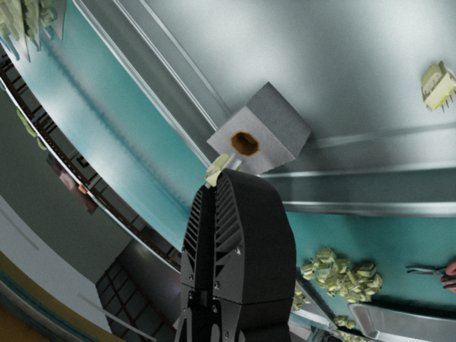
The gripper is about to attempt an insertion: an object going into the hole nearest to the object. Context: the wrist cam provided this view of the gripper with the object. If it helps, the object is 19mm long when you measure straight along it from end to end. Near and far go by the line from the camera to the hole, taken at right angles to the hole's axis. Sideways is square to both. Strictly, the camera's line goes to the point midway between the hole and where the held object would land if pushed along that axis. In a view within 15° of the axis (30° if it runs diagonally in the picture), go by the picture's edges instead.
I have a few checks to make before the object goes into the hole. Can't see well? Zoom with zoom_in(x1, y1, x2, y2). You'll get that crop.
zoom_in(190, 110, 290, 210)
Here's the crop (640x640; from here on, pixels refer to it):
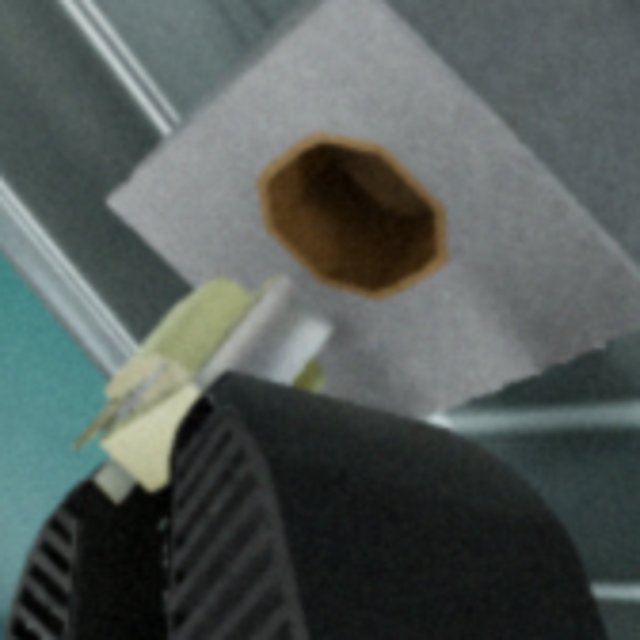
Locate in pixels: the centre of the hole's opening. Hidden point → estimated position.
[349, 219]
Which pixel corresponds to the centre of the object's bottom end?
[258, 331]
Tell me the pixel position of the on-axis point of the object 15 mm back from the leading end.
[165, 446]
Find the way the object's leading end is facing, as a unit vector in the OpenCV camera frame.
[0.51, -0.66, 0.55]
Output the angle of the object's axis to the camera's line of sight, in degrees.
54 deg
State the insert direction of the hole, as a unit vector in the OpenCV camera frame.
[0.55, -0.69, 0.48]
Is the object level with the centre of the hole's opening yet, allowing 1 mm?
no
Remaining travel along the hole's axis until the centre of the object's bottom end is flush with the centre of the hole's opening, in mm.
15 mm
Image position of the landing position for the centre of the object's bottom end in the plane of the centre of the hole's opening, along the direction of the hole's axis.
[343, 226]
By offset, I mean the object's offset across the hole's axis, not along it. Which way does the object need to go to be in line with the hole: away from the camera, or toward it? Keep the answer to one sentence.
It needs to go toward the camera.
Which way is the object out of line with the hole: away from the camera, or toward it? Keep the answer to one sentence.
It is out of line away from the camera.
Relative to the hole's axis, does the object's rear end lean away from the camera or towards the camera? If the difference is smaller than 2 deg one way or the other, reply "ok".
towards
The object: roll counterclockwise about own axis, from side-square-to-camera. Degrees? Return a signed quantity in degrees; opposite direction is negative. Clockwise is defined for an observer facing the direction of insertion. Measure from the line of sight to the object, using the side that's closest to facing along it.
-11
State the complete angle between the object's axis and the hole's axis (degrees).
5 deg
